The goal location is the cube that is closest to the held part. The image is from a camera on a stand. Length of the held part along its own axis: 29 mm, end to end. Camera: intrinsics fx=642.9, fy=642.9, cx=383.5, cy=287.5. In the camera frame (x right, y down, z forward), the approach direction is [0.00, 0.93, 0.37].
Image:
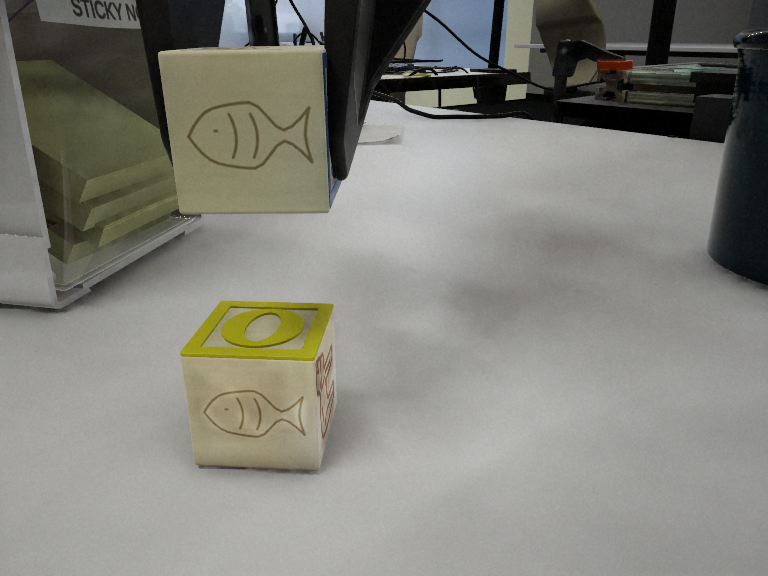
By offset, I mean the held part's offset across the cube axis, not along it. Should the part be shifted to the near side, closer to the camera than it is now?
No

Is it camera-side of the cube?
Yes.

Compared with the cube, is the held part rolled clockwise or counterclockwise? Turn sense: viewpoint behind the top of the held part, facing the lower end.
counterclockwise

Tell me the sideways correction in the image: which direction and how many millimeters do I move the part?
Left, 3 mm

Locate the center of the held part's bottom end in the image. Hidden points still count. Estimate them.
x=268, y=196

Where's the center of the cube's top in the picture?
x=263, y=326

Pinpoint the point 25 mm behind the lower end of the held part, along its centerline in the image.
x=258, y=71

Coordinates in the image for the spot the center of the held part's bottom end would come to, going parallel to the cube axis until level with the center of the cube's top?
x=278, y=331

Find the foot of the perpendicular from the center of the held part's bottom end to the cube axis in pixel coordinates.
x=252, y=192
